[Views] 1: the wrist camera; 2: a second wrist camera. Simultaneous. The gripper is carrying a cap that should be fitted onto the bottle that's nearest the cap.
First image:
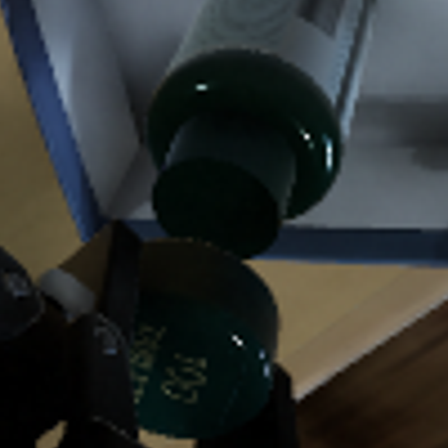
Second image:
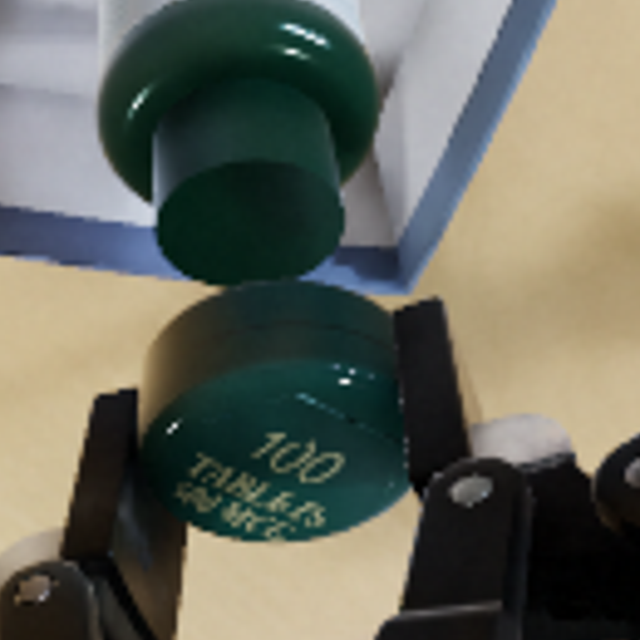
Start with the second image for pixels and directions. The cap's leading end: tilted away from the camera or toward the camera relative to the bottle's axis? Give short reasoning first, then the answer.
Leading end at (277, 373)
10 mm back along its center line: (283, 425)
If it were straight, that would be at (284, 429)
The difference has a component of 3.7 px toward the camera
At about 3.93 px/mm, that's 3.7 / 3.93 = 0.9 mm
Its rear end leans asin(0.9 / 10) = 5° that way, so its leading end points away from the camera
=> away
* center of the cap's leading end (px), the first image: (186, 309)
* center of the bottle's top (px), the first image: (214, 211)
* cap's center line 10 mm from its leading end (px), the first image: (176, 344)
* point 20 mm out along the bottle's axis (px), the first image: (191, 270)
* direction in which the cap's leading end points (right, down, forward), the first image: [0.22, -0.51, 0.83]
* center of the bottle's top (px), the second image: (250, 228)
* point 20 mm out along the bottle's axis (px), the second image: (260, 323)
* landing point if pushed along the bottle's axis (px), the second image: (260, 223)
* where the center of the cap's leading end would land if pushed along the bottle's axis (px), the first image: (221, 216)

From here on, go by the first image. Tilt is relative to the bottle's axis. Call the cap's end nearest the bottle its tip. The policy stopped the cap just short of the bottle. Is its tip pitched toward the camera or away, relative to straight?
Its tip is pitched away from the camera.

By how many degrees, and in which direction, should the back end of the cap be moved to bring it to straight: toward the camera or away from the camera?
4°, away from the camera
